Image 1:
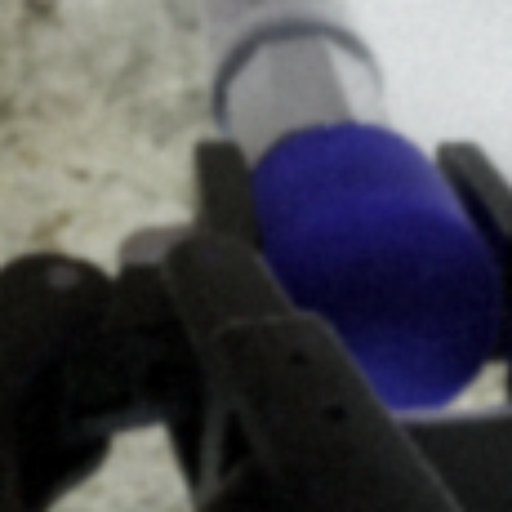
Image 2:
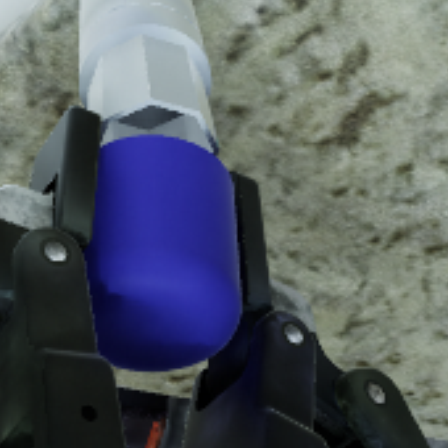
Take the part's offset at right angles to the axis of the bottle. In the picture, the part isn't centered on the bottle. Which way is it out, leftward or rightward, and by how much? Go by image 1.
Rightward, 1.2 mm
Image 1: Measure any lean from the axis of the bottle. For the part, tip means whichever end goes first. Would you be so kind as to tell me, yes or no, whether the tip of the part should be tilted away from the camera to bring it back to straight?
No
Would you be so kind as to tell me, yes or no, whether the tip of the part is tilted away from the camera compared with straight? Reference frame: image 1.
Yes
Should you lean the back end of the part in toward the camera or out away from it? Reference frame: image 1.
away
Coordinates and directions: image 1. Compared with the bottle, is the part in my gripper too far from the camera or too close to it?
It's too close to the camera.
